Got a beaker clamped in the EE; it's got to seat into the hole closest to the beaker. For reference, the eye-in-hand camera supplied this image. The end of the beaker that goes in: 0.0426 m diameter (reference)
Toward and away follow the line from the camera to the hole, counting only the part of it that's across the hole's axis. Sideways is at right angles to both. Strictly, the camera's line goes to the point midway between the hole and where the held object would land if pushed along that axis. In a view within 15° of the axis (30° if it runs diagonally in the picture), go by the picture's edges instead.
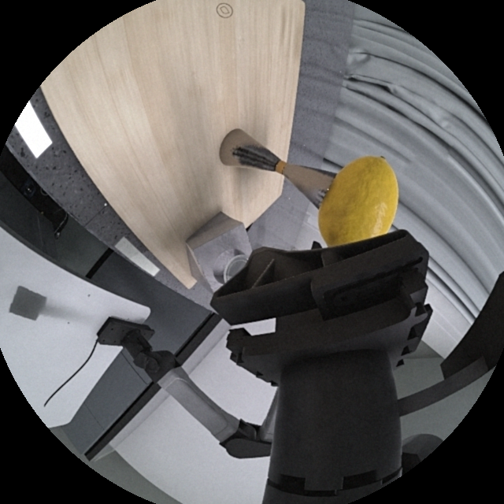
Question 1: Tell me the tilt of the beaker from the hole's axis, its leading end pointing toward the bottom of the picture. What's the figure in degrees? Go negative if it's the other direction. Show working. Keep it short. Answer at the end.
Leading end at (239, 273)
10 mm back along its center line: (244, 275)
If it were straight, that would be at (244, 277)
The difference has a component of 2.6 px toward the top of the picture
At about 0.95 px/mm, that's 2.6 / 0.95 = 2.7 mm
Its back end leans asin(2.7 / 10) = 16° that way, so its leading end points toward the bottom of the picture
Answer: 16
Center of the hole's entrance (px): (231, 267)
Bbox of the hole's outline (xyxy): [212, 249, 247, 284]
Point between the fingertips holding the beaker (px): (271, 269)
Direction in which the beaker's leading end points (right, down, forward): [-0.61, -0.04, 0.79]
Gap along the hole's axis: 24.1 mm
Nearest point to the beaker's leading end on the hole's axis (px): (240, 276)
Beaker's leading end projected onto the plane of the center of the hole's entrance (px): (230, 265)
